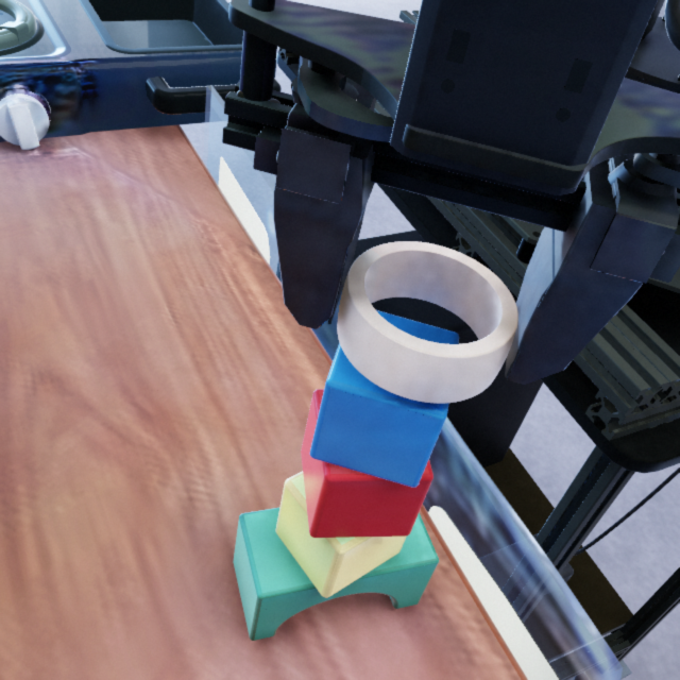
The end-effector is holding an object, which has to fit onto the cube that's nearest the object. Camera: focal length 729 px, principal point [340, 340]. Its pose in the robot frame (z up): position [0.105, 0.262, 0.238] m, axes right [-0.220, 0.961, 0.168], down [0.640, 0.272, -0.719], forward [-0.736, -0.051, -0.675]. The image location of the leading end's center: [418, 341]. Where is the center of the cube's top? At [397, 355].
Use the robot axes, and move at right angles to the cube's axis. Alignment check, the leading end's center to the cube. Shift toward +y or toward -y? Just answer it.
-y
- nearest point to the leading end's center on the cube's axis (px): [399, 347]

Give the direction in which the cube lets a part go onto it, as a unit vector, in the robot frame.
[0.00, 0.00, -1.00]

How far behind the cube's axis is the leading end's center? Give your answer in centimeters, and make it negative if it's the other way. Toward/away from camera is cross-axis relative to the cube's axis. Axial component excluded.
+0.41
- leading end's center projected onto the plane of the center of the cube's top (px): [415, 349]
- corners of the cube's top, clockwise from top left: [352, 300], [461, 331], [448, 417], [325, 381]

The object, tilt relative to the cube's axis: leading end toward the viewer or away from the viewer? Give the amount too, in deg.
toward, 1°
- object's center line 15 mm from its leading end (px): [433, 293]

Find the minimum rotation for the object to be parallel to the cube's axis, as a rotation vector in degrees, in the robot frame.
[-1, 1, 0]
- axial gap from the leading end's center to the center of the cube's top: 0.27 cm
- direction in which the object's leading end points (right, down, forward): [-0.16, 0.73, 0.66]

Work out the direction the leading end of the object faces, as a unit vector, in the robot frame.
[0.01, 0.01, -1.00]

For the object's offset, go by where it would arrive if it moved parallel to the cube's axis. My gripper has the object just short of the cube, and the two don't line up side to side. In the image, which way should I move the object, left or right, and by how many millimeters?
Left, 3.8 mm
